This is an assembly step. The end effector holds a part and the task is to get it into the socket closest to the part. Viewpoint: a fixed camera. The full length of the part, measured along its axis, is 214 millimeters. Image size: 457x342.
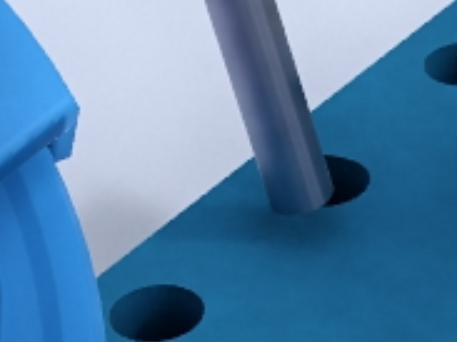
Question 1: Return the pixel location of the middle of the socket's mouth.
(321, 180)
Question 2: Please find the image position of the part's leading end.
(302, 198)
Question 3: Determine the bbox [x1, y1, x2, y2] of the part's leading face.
[270, 180, 334, 217]
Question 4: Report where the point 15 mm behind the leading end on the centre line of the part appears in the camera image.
(263, 59)
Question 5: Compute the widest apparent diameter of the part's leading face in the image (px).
65 px
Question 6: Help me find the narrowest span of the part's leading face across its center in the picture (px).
34 px
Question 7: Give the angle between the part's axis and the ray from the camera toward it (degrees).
58 deg
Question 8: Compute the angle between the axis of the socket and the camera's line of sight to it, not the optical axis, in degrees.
57 deg
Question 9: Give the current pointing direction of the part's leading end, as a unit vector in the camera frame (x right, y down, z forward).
[0.23, 0.88, 0.42]
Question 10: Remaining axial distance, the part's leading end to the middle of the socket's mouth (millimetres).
3.1 mm
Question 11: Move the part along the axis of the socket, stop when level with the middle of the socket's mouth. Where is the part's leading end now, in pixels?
(304, 226)
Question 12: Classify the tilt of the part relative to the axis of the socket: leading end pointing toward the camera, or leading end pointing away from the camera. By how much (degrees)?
toward, 1 deg
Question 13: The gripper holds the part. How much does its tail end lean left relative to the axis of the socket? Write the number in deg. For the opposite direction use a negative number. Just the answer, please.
9
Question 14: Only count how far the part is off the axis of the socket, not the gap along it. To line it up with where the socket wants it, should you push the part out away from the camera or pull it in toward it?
Push out
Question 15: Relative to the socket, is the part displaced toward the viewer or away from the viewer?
Toward the viewer
